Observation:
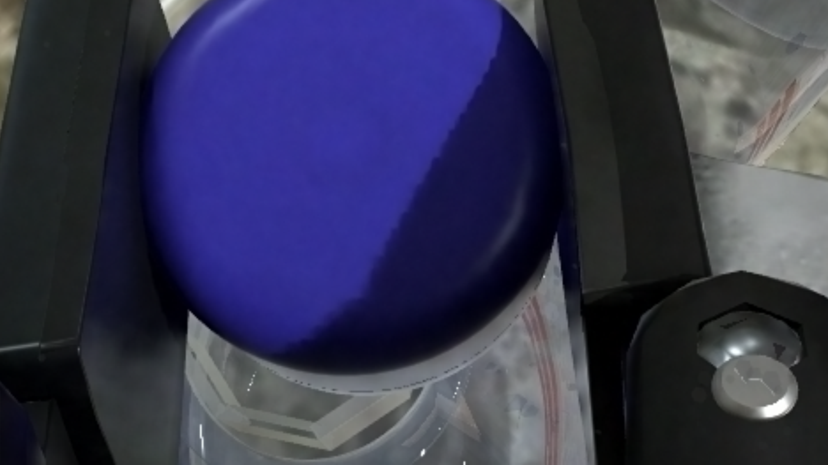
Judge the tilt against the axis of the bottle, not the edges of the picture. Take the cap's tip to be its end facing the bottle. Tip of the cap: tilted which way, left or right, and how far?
2° to the right

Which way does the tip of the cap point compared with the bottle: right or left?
Right

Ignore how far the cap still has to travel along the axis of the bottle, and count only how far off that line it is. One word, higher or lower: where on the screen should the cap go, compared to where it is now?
lower

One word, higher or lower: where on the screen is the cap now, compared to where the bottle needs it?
higher

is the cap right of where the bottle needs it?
yes

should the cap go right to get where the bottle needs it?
no

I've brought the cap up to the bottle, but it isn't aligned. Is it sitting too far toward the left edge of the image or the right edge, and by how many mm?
The right edge, 7.2 mm
